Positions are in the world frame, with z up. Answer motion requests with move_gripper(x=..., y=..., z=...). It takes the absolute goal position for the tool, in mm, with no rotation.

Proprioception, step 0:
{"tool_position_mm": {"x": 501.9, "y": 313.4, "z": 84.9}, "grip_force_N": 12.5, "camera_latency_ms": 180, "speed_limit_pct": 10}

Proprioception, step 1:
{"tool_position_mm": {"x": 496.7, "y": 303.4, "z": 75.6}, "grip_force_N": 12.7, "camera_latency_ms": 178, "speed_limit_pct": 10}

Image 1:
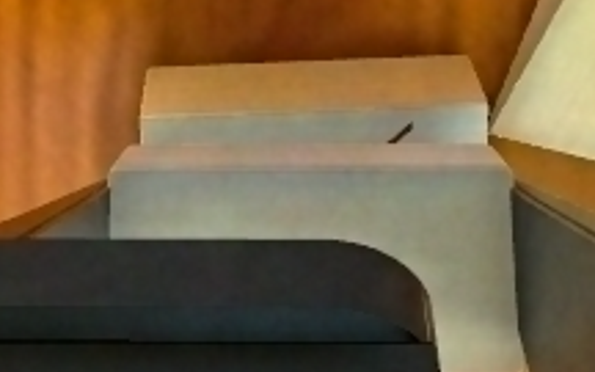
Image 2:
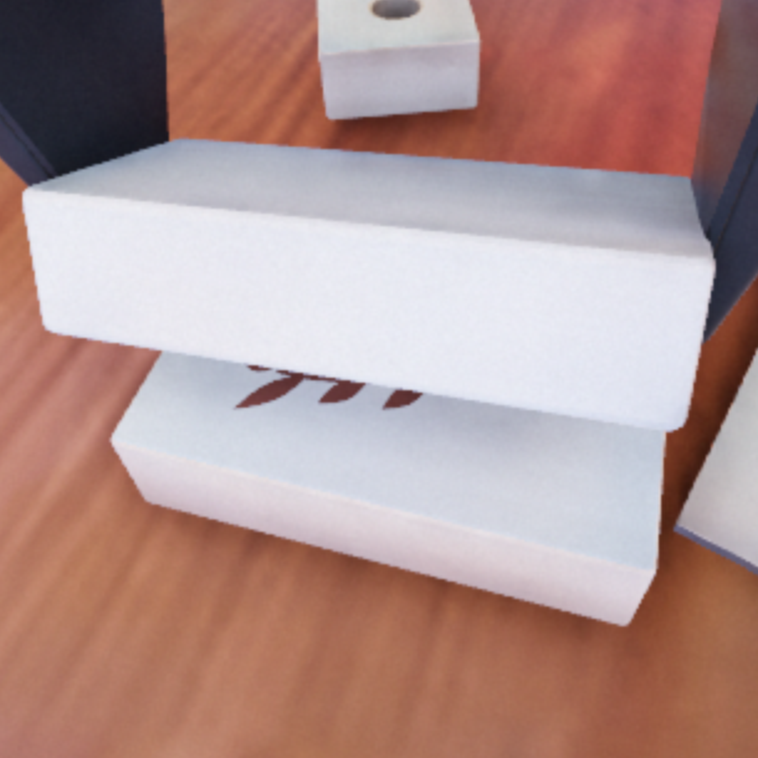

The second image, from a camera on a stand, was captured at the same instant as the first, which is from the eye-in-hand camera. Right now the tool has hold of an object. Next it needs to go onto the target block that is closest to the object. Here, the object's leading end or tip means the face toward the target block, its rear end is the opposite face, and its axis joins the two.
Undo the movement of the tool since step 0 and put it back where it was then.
move_gripper(x=501.9, y=313.4, z=84.9)

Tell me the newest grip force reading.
12.7 N
